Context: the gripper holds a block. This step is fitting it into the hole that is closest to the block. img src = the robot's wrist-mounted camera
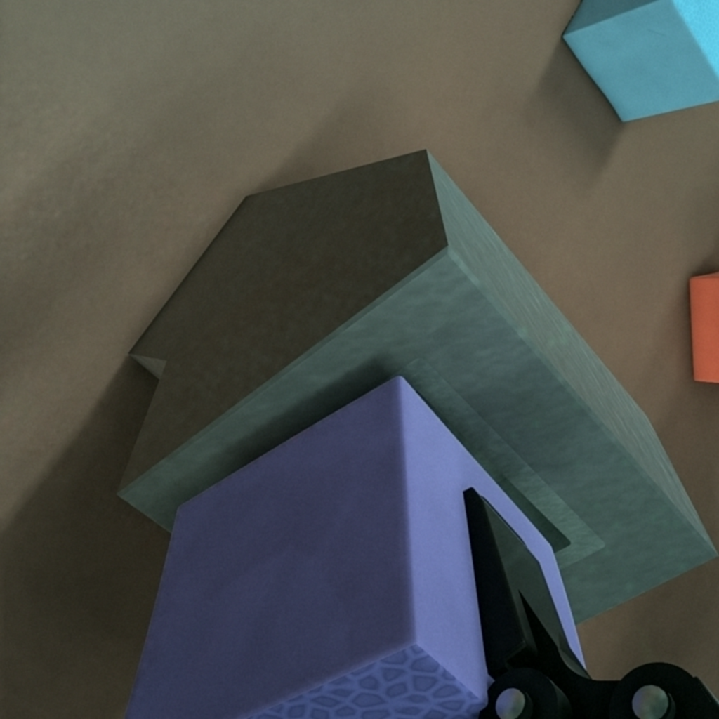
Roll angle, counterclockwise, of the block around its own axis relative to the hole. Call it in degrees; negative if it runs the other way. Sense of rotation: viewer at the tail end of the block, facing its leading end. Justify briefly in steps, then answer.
Across its leading end, its midline runs from [266, 579] to [483, 466]
Matched to the hole, that would run from [272, 583] to [477, 460]
So it's rolled about 4° clockwise
So: -4
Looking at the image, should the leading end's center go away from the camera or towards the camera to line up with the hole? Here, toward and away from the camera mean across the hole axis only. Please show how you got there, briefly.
Leading end at [368, 526], hole at [397, 533]
Gap along the axis ≈ 11.8 mm
Pushed straight in, it lands at [367, 489]
Its miss has a component of 44.7 px towards the camera
Scale that way ≈ 2.98 px/mm
Offset = 44.7 / 2.98 = 15.0 mm
So: away
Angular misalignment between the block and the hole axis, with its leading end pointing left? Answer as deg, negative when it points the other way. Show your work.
Leading end at [368, 526]
30 mm back along its center line: [369, 641]
If it were straight, that would be at [370, 640]
The difference has a component of 0.9 px left
At about 5.19 px/mm, that's 0.9 / 5.19 = 0.2 mm
Its tail end leans asin(0.2 / 30) = 0° that way
So: 0
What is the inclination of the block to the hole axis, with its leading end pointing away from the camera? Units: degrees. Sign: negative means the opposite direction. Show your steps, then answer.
Leading end at [368, 526]
30 mm back along its center line: [369, 641]
If it were straight, that would be at [370, 640]
The difference has a component of 1.6 px away from the camera
At about 3.29 px/mm, that's 1.6 / 3.29 = 0.5 mm
Its tail end leans asin(0.5 / 30) = 1° that way, so its leading end points towards the camera
So: -1
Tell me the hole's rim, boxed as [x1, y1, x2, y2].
[217, 388, 572, 645]
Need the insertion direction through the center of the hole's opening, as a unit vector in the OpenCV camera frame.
[0.00, -0.55, 0.84]
